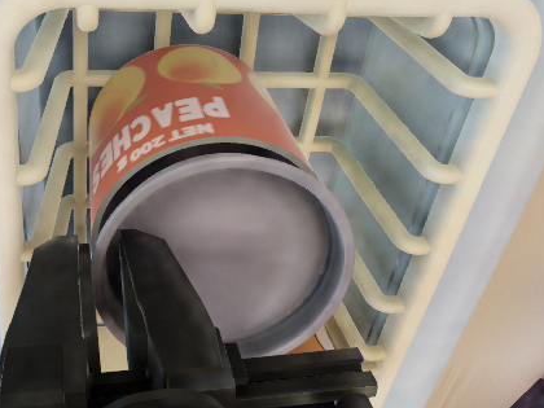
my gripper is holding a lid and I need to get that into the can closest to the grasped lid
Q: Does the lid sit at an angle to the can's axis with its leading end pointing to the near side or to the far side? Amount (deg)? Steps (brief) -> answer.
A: If it were straight, the lid would be seen about 44° from end-on
It's seen about 38° from end-on
Its back end leans 44 - 38 = 6° to the near side, so its leading end points to the far side
Answer: Far side, 6°
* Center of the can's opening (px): (210, 237)
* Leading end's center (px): (217, 254)
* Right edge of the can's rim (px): (322, 206)
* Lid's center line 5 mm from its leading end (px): (221, 266)
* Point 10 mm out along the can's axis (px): (218, 263)
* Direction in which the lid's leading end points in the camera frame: [-0.07, -0.47, 0.88]
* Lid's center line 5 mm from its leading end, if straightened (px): (221, 268)
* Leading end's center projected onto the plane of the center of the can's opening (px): (212, 237)
